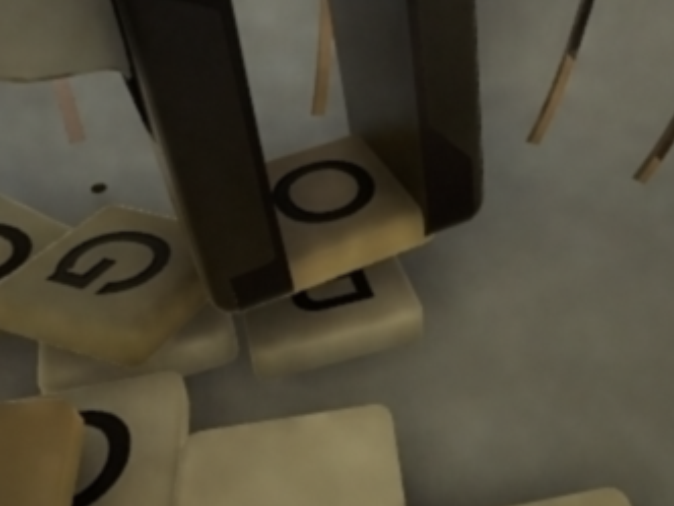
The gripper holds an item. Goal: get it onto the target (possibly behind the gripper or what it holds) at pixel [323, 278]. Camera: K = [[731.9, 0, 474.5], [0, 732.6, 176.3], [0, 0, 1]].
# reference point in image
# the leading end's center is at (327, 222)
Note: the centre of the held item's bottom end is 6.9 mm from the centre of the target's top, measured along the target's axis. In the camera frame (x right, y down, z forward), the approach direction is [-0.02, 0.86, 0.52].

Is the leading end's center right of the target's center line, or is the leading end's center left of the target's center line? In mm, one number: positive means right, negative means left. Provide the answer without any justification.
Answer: 1

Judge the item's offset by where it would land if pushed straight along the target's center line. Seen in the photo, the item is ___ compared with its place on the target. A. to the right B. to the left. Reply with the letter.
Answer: A

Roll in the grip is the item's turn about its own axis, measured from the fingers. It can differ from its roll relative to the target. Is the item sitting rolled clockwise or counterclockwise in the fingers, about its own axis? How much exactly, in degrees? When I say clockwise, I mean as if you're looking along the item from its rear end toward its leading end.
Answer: counterclockwise, 1 degree

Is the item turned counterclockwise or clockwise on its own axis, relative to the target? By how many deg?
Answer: counterclockwise, 8 degrees

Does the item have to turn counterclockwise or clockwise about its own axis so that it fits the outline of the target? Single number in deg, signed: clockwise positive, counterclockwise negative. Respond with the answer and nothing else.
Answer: 8

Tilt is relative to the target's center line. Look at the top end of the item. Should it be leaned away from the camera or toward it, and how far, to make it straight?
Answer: Away from the camera, 4 degrees

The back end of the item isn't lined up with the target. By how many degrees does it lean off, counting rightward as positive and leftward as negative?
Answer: -4°

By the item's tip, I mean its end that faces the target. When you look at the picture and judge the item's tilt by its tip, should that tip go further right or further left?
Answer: The tip should go further left.

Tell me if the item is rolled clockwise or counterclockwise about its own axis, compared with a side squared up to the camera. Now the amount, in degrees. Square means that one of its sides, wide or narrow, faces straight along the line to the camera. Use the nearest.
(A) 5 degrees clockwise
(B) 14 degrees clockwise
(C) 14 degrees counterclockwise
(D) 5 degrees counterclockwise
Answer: C
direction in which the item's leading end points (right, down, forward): [0.03, 0.82, 0.58]
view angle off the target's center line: 52 degrees
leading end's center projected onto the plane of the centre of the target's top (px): (332, 271)
